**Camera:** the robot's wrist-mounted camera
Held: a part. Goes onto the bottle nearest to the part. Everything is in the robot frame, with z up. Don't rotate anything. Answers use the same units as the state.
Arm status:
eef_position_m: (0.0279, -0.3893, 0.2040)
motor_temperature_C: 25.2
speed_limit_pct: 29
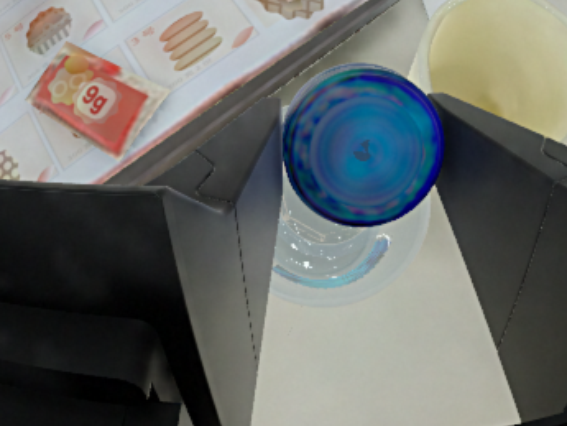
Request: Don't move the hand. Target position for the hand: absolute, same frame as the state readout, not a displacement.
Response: (0.0279, -0.3893, 0.2040)
